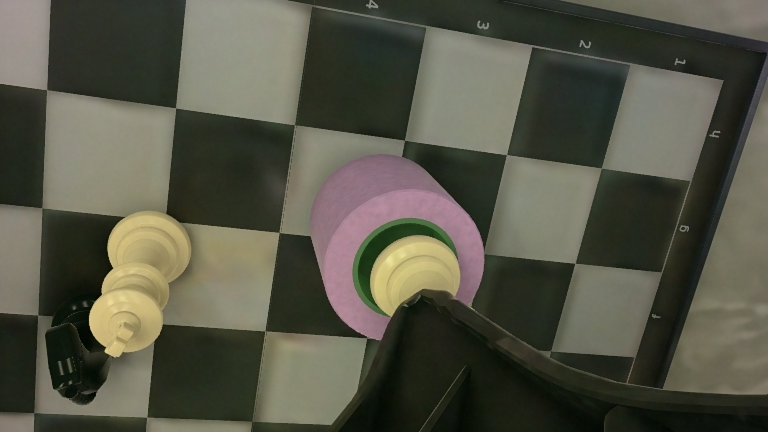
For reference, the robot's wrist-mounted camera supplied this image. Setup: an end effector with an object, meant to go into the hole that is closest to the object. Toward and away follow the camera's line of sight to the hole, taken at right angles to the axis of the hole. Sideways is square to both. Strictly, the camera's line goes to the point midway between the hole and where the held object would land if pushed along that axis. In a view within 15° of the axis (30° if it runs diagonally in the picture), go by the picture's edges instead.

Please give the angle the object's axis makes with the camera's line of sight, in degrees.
30.1 degrees
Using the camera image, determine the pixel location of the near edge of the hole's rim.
(383, 230)
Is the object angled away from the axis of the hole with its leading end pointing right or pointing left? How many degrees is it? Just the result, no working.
Left, 0.2 degrees
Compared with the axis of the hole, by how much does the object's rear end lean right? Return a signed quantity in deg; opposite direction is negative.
+0.2
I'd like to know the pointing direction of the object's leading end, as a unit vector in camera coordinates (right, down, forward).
[-0.22, -0.36, 0.91]
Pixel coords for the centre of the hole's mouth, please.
(406, 269)
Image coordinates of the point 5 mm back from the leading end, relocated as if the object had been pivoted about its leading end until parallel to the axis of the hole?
(417, 282)
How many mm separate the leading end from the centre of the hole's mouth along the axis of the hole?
1.1 mm
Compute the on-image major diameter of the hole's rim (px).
98 px
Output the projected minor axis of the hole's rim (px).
87 px
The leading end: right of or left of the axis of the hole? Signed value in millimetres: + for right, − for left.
+0.9
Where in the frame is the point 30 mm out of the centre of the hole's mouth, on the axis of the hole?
(434, 318)
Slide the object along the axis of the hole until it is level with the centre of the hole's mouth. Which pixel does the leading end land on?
(412, 273)
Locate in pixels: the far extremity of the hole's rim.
(427, 306)
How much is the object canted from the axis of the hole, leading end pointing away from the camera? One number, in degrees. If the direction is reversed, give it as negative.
-3.0
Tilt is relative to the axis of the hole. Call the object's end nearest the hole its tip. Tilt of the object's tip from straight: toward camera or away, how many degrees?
Toward, 3.0°
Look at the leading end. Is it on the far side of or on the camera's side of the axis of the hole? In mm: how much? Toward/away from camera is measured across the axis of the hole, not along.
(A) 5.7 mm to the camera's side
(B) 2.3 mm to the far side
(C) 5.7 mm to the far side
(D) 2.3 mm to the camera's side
B
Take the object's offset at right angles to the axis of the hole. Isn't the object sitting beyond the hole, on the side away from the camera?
Yes
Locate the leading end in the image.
(413, 275)
